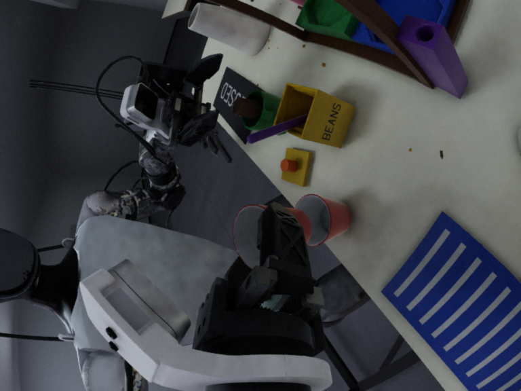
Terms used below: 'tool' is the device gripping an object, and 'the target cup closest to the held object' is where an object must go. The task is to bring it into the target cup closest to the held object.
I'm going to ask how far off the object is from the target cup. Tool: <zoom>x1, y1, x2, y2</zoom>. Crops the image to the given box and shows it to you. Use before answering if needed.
<zoom>220, 160, 380, 320</zoom>
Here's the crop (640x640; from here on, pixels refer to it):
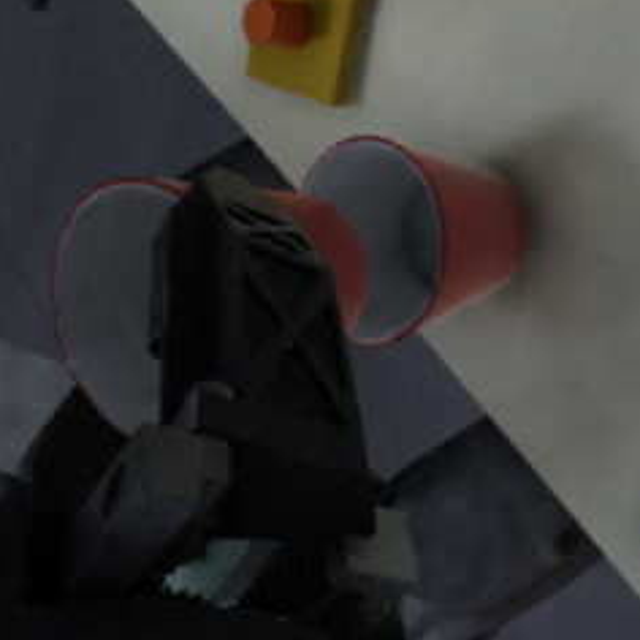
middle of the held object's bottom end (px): (301, 270)
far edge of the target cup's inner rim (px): (296, 248)
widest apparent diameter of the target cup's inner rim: 198 px
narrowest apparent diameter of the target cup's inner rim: 142 px
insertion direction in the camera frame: [0.82, 0.01, 0.58]
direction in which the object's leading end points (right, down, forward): [0.69, -0.09, 0.71]
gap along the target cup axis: 33 mm
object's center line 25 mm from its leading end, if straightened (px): (214, 279)
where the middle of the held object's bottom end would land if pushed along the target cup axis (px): (398, 260)
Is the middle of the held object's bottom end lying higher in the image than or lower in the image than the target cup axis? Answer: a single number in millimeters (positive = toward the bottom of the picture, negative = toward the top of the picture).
6
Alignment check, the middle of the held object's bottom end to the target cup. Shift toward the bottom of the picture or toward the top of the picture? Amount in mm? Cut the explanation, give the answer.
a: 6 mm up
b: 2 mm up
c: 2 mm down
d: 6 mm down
a
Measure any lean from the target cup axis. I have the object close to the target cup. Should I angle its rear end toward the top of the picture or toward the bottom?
Top
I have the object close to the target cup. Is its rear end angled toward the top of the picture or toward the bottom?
Bottom
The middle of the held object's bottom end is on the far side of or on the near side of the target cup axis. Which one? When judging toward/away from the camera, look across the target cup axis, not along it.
near side
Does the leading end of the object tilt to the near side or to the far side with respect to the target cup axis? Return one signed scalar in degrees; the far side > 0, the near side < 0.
9.8
